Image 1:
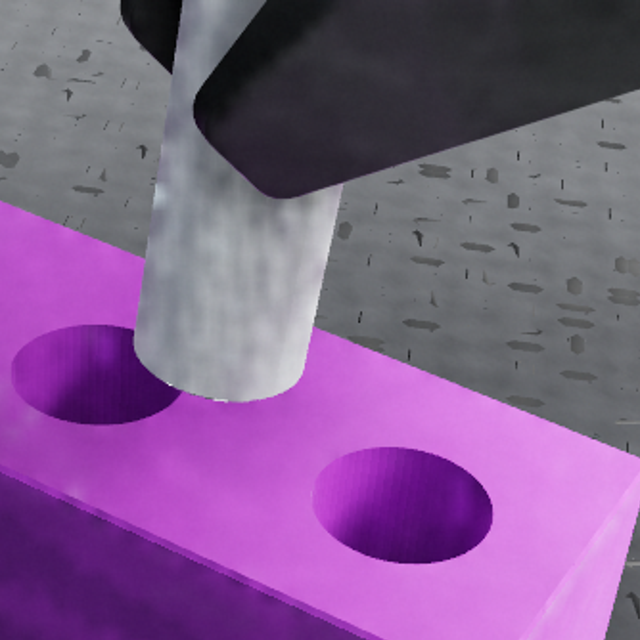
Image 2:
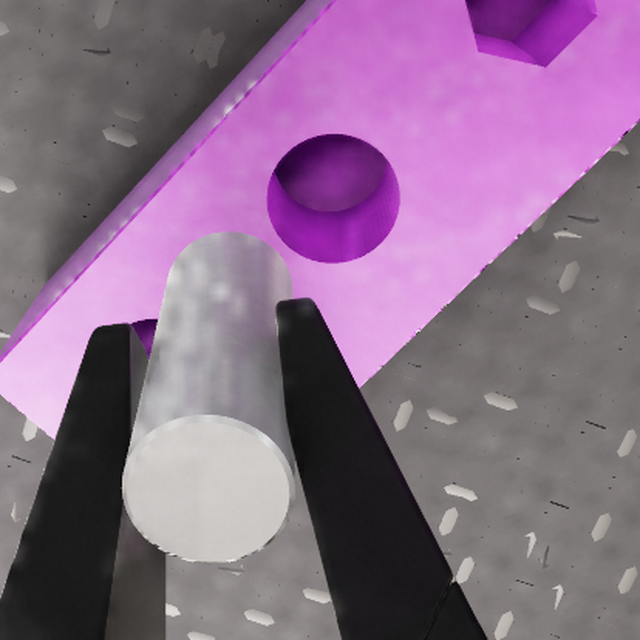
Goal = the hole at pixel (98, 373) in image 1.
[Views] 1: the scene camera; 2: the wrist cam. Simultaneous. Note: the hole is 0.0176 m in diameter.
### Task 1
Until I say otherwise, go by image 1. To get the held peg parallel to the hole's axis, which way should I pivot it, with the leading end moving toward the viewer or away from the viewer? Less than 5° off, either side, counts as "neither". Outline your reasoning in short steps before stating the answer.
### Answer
If it were straight, the held peg would be seen about 55° from end-on
It's seen about 57° from end-on
Its tail end leans 57 - 55 = 2° away from the viewer, so its leading end points toward the viewer
So: neither

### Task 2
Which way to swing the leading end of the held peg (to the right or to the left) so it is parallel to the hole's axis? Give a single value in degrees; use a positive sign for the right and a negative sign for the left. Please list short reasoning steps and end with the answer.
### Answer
Leading end at (218, 355)
10 mm back along its center line: (235, 264)
If it were straight, that would be at (225, 265)
The difference has a component of 10.2 px to the right
At about 11.12 px/mm, that's 10.2 / 11.12 = 0.9 mm
Its tail end leans asin(0.9 / 10) = 5° that way, so its leading end points to the left
So: 5

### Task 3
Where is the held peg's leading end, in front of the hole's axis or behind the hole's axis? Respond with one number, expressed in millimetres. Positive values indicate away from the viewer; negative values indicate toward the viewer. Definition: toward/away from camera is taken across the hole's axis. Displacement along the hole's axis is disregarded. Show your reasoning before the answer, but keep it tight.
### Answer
Image 1: leading end at (218, 355), hole at (98, 373)
Image 2: leading end at (229, 289), hole at (333, 199)
Let g be the gap along the axis, d the offset away from image 1's camera, and s the offset to the right in image 1
s ≈ 11.5 mm
In image 1 it looks 1.9 mm out along the axis: 0.81 g + 0.58 d - 0.02 s = 1.9
In image 2 it looks -13.9 mm across the axis (right is positive): 0.96 d - 0.27 s = -13.9
Solving: g = 10.7 mm, d = -11.2 mm
So: -11.2

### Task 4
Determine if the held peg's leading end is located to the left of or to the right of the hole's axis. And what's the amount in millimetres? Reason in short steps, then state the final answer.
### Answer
Leading end at (218, 355), hole at (98, 373)
Gap along the axis ≈ 10.7 mm
Pushed straight in, it lands at (212, 445)
Its miss has a component of 116.6 px to the right
Scale that way ≈ 10.16 px/mm
Offset = 116.6 / 10.16 = 11.5 mm
So: 11.5 mm right
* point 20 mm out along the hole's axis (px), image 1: (102, 201)
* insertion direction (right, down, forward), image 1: [-0.13, 0.78, 0.61]
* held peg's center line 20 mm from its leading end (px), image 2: (222, 357)
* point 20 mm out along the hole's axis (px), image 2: (336, 238)
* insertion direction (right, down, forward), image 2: [0.07, -0.31, 0.95]
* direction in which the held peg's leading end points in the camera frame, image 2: [0.05, -0.40, 0.92]
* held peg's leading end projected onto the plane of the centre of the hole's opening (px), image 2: (234, 265)

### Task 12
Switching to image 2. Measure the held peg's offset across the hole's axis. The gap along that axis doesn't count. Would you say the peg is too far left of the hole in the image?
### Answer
Yes

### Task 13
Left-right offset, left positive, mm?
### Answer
13.0 mm
